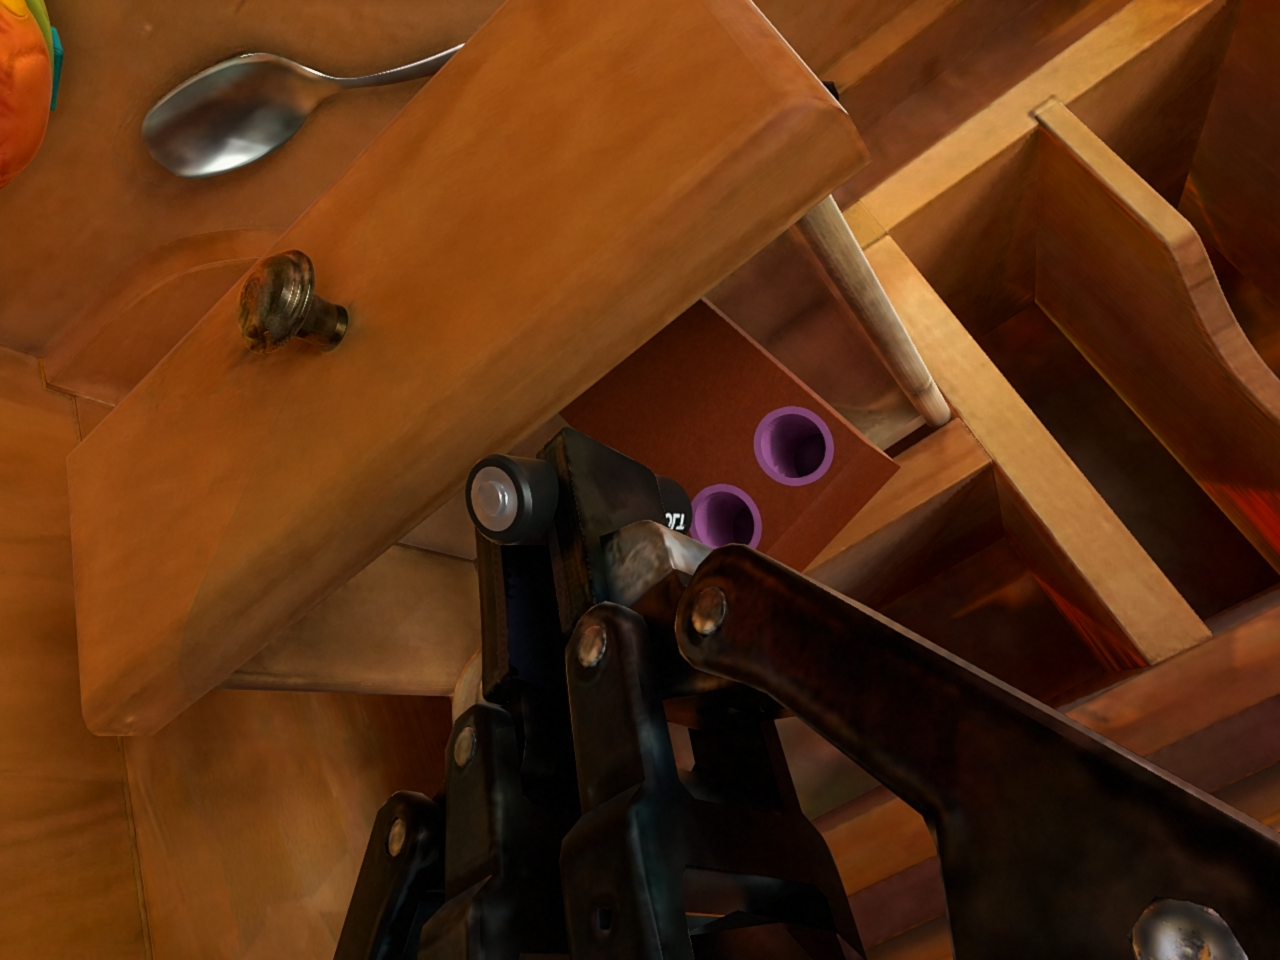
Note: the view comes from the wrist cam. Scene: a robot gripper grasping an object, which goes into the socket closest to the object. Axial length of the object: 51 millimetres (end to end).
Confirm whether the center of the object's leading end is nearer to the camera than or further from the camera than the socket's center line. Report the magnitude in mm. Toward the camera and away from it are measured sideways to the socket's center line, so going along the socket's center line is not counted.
0 mm
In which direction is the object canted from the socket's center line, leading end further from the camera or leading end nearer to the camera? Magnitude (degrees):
nearer, 1.3°
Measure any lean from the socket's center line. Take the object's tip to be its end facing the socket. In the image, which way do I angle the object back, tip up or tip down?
Tip down
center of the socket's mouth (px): (723,522)
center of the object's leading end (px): (666,509)
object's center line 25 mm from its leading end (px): (588,505)
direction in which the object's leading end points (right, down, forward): [0.57, 0.05, 0.82]
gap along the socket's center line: 26 mm
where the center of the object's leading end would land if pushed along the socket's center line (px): (722,523)
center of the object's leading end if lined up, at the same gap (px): (667,508)
